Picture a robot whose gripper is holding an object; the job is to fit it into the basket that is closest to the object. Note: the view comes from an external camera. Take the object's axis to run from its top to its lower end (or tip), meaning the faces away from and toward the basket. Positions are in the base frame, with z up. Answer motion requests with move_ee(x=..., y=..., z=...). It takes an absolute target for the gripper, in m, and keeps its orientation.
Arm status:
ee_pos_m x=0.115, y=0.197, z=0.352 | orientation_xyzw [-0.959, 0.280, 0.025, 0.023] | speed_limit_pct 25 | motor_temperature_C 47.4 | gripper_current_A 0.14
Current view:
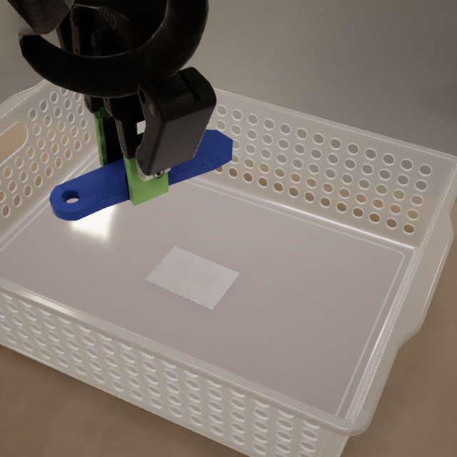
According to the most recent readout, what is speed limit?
25%
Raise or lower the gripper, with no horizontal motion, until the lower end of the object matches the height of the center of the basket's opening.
move_ee(x=0.115, y=0.197, z=0.348)
